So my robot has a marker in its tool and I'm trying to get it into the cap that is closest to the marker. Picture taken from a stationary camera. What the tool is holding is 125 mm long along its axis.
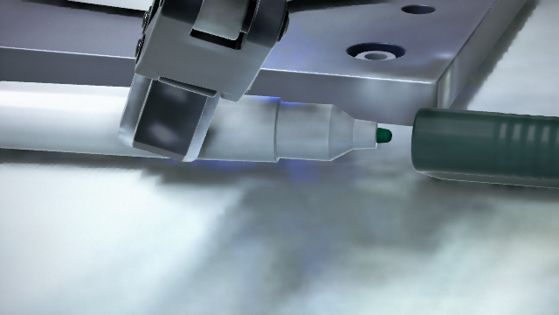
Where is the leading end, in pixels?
(391,136)
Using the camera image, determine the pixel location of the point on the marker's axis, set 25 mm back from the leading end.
(298,130)
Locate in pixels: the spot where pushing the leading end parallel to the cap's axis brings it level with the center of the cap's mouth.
(418,138)
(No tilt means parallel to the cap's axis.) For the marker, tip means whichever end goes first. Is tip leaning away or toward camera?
away
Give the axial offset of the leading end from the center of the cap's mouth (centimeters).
0.70
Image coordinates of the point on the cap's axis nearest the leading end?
(391,137)
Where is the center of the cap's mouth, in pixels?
(417,139)
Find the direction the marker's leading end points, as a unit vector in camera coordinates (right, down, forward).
[0.99, 0.06, -0.13]
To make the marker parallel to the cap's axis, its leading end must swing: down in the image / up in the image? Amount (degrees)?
1 degree down
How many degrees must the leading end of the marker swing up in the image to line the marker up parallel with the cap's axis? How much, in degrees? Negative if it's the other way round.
-1
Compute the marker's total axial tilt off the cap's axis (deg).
8
